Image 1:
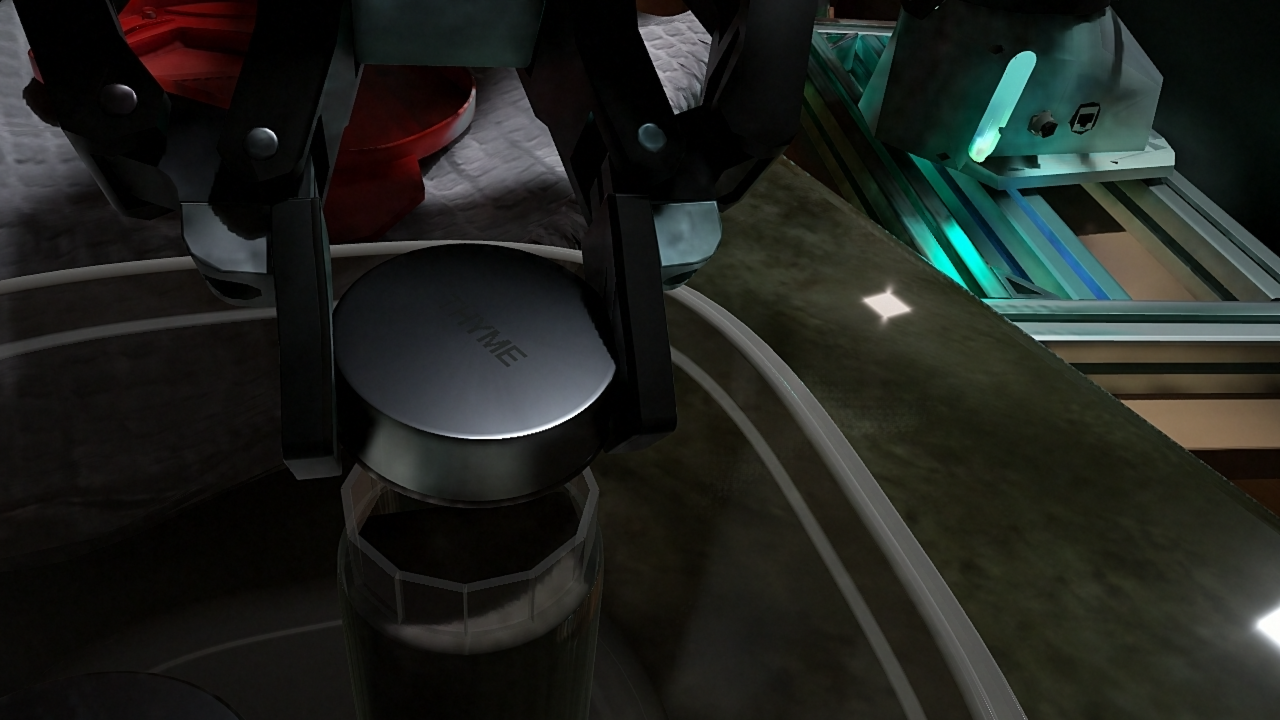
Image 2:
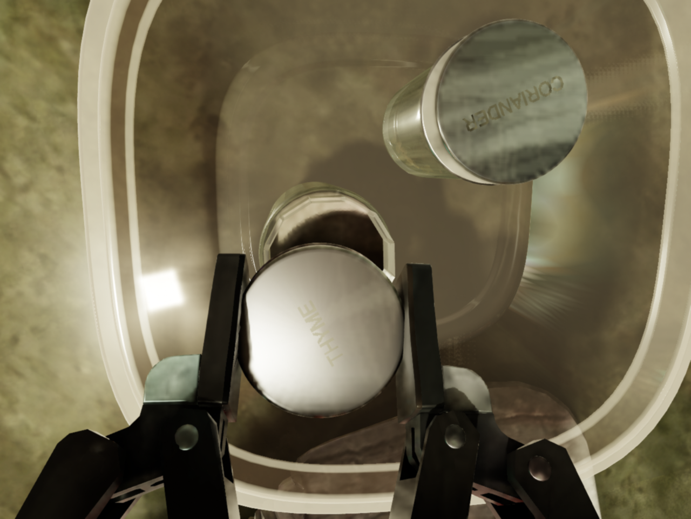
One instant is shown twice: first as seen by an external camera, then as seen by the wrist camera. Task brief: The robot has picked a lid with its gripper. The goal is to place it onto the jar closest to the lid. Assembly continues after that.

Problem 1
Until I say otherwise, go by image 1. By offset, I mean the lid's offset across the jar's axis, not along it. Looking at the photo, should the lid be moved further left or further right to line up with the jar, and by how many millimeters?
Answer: Further left, 0.7 mm
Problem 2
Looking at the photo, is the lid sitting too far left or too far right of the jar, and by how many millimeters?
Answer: Too far right, 0.7 mm
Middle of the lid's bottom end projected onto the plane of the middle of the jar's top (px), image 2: (318, 319)
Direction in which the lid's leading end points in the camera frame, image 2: [-0.08, -0.05, 1.00]
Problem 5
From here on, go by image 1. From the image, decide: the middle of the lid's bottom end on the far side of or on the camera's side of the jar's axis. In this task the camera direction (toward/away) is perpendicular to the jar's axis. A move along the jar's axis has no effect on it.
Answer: Far side
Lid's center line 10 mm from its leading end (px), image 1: (478, 350)
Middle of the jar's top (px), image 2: (330, 263)
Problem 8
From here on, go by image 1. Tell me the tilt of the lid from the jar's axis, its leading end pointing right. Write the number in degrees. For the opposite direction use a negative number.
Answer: -3.0
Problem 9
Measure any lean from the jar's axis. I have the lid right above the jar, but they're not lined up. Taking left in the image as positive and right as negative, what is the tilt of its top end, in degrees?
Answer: -3.0°
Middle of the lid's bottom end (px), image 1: (475, 395)
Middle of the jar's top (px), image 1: (472, 489)
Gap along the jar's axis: 4.4 mm
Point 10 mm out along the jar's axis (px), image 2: (333, 270)
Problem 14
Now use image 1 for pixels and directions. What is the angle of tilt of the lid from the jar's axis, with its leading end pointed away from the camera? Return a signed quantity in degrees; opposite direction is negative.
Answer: 6.6
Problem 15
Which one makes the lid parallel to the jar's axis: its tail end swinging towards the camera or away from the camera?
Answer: Away
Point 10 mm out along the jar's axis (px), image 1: (471, 439)
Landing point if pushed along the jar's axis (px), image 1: (475, 416)
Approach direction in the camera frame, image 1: [-0.09, 0.79, 0.61]
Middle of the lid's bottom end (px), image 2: (319, 323)
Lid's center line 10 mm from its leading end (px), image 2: (320, 330)
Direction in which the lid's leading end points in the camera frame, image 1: [-0.16, 0.71, 0.69]
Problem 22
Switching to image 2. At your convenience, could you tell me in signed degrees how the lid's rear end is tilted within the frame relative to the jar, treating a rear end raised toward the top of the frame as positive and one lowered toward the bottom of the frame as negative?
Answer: +7.0°
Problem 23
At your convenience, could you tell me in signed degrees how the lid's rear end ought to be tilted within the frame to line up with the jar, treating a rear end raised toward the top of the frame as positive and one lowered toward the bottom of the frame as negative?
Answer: -7.0°
